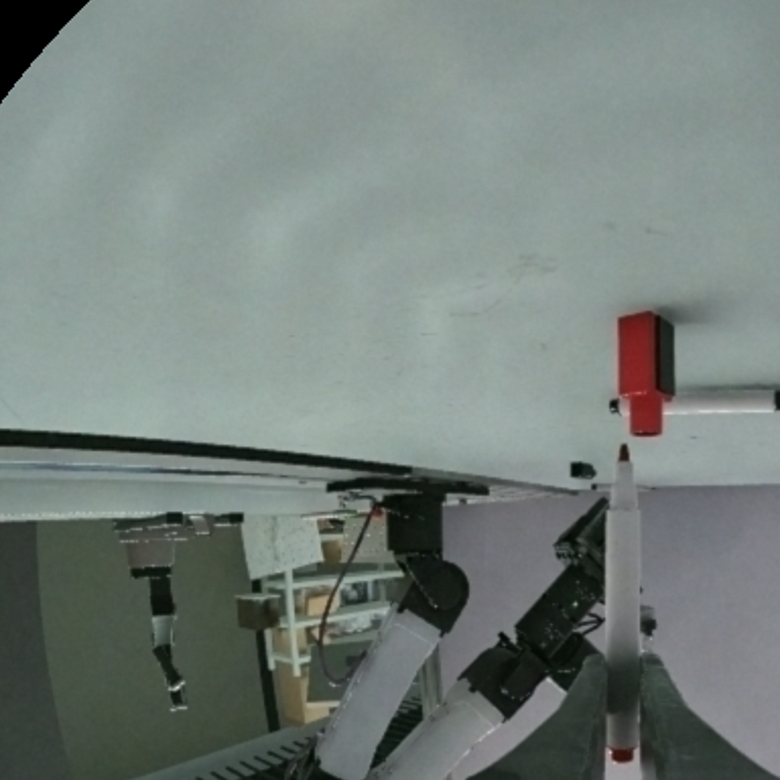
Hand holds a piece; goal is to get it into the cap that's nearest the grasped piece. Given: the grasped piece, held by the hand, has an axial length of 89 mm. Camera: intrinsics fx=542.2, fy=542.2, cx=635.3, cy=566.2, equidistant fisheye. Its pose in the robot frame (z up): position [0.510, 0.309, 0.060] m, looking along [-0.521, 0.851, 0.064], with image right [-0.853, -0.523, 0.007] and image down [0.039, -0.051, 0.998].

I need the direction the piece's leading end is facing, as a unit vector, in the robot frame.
[-0.01, -0.01, -1.00]
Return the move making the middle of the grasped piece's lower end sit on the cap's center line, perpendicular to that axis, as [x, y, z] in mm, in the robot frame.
[-5.1, -3.1, 0.0]
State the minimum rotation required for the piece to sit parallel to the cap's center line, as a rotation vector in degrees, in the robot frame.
[1, -1, 0]
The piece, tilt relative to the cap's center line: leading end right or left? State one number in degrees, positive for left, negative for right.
-1
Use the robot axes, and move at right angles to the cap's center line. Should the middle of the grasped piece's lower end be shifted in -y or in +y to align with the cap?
-y
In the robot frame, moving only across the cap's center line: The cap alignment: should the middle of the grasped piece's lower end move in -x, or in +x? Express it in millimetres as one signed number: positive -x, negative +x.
+5.1
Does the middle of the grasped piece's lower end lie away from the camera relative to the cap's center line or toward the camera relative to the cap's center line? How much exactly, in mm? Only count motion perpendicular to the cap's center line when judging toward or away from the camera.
Can't tell exactly from this view: somewhere between 9.0 mm toward and 5.0 mm away. A closer look or another angle would help.
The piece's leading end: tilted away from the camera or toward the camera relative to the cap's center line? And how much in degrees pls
0°
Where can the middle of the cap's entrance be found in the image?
(646, 434)
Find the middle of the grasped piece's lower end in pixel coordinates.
(624, 443)
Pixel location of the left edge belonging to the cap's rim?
(632, 434)
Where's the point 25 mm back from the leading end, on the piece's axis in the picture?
(623, 535)
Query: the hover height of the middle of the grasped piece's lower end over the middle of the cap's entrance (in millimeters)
2.5
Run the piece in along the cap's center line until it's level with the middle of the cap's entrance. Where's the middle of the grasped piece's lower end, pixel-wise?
(624, 434)
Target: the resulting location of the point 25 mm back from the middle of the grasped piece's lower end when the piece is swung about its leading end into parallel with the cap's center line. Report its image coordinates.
(624, 535)
